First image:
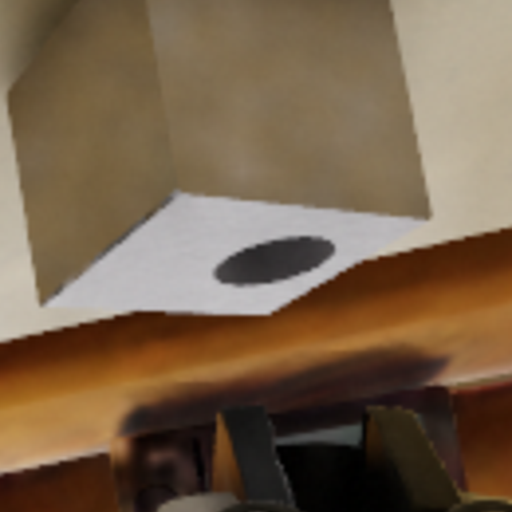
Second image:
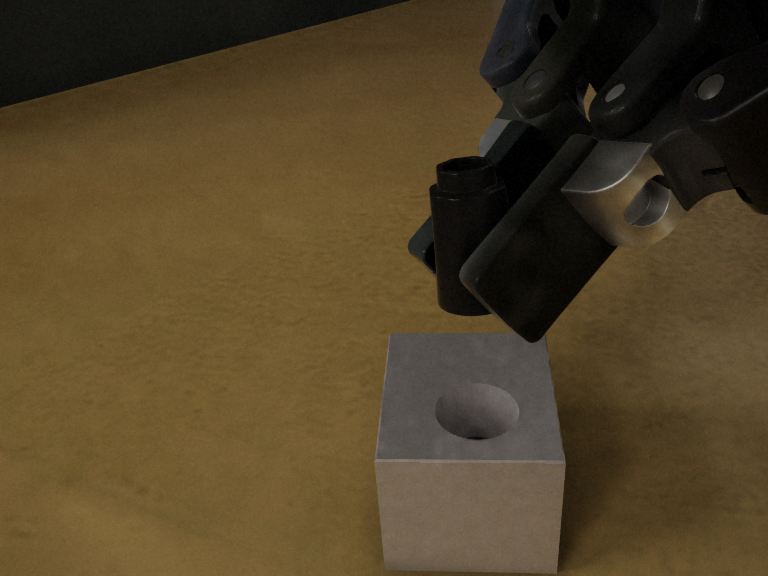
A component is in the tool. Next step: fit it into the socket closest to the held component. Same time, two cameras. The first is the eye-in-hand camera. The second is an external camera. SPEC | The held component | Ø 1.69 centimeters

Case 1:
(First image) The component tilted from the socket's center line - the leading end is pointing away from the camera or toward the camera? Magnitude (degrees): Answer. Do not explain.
2 degrees away
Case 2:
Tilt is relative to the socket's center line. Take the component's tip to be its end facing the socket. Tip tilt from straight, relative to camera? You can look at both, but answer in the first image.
2° away from the camera.
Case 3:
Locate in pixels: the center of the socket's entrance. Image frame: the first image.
(273, 262)
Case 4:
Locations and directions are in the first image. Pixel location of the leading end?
(310, 453)
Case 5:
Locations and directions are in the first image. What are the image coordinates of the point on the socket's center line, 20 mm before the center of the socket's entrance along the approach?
(295, 384)
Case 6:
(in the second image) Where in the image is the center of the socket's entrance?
(476, 410)
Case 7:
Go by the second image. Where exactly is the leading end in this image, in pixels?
(478, 298)
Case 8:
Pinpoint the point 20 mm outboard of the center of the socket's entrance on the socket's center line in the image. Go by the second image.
(476, 340)
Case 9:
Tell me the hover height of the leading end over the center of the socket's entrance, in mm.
31.2
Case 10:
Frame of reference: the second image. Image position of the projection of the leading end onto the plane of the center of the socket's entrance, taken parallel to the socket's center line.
(478, 411)
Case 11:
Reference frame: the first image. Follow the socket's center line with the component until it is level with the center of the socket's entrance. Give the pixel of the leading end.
(276, 261)
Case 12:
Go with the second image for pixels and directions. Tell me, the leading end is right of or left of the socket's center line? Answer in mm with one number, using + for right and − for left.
0.3
